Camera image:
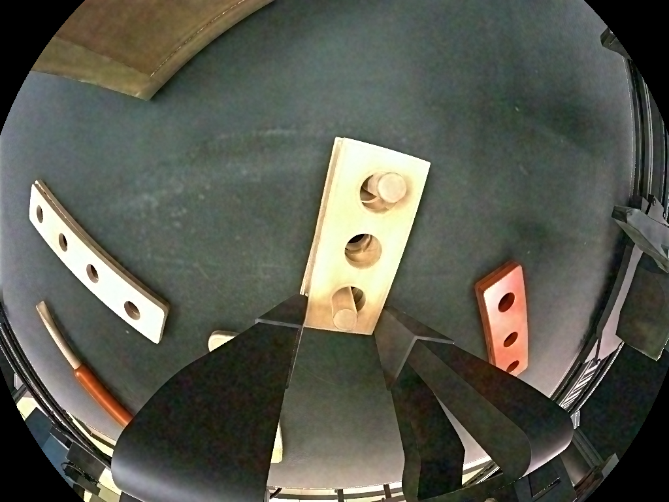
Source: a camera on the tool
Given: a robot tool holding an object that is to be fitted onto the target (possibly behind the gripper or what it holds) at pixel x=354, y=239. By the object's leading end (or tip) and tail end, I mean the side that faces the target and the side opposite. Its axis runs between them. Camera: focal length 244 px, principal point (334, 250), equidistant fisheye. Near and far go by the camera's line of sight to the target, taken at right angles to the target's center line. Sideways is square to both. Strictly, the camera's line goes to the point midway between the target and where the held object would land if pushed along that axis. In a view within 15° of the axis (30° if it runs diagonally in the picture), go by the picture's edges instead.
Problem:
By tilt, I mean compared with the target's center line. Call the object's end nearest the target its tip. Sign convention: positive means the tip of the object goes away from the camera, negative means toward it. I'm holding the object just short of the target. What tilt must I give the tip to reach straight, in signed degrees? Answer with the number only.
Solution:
3.9
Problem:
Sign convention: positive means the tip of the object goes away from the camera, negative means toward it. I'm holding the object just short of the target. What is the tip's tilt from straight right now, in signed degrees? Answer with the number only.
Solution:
-3.9
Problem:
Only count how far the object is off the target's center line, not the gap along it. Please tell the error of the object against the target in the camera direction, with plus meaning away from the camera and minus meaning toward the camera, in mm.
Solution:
+2.0 mm
